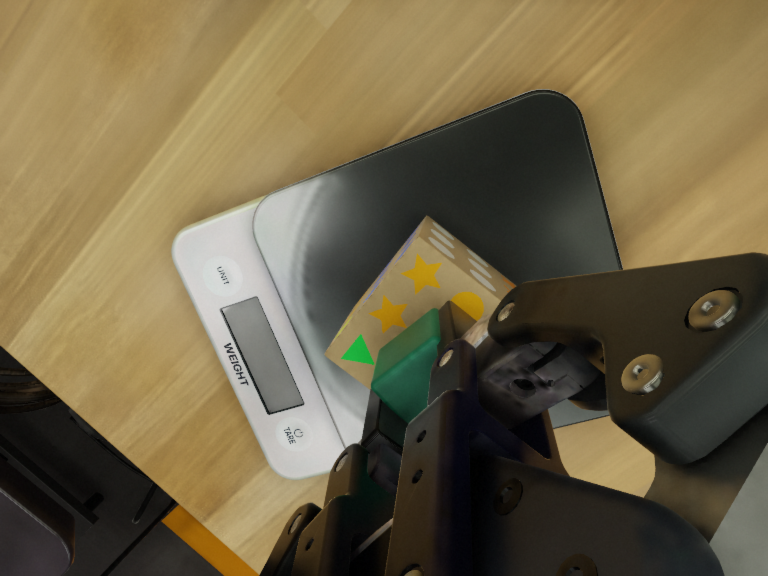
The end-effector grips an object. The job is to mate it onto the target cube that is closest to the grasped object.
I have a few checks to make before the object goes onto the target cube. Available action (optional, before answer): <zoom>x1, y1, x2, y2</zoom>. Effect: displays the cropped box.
<zoom>230, 186, 620, 576</zoom>
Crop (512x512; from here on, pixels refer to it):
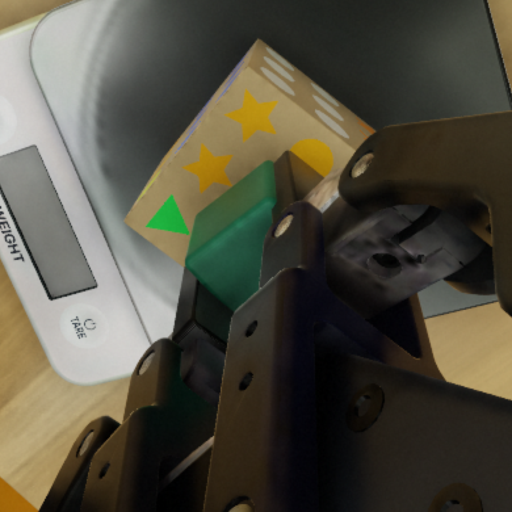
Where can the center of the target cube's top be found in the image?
(264, 211)
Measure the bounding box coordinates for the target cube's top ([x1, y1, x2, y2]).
[121, 64, 419, 341]
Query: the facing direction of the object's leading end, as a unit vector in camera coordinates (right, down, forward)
[0.09, -0.31, 0.95]
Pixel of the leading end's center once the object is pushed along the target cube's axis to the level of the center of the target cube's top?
(264, 211)
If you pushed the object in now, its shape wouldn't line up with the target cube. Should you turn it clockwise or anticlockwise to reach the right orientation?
Turn it anticlockwise.
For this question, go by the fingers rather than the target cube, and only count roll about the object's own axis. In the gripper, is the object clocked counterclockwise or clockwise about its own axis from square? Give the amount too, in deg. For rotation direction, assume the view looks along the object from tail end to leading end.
clockwise, 9°
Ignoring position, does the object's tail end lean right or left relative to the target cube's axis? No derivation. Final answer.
right
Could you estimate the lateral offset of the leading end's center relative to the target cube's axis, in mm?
0 mm
